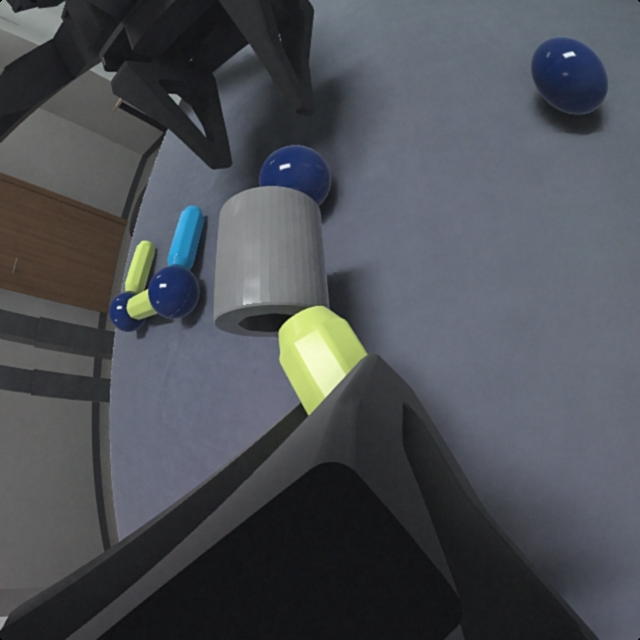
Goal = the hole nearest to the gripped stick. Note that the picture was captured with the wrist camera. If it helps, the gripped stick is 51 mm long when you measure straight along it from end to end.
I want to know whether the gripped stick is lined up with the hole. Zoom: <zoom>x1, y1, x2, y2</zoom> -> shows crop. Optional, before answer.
<zoom>170, 240, 410, 480</zoom>
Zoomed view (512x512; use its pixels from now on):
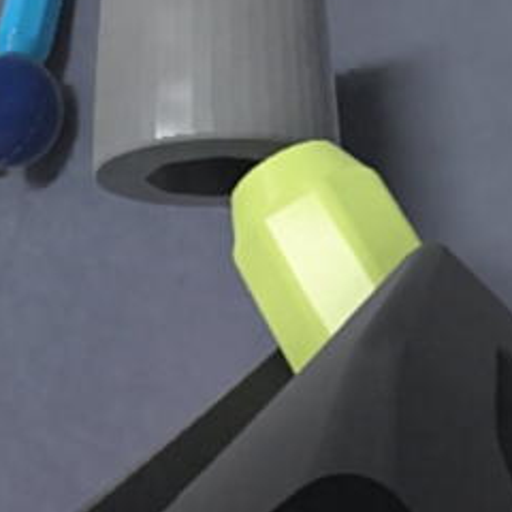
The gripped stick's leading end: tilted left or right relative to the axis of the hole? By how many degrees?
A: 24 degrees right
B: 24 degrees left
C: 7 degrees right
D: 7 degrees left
B
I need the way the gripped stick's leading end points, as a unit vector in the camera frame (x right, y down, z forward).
[-0.48, -0.80, 0.36]
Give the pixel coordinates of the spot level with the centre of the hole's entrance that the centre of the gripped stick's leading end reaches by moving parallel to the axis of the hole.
(281, 143)
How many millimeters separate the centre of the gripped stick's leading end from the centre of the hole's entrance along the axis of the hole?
3.9 mm
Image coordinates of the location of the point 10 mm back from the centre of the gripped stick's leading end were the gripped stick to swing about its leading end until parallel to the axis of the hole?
(289, 260)
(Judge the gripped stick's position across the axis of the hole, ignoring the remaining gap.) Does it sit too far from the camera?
No.
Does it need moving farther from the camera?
Yes.
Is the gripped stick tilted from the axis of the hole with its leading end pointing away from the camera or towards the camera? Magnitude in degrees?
10 degrees away
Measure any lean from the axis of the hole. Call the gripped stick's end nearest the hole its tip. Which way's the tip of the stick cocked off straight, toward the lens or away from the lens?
Away
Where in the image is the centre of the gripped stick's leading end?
(283, 175)
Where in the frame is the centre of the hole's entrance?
(217, 178)
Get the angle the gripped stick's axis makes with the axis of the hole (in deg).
26
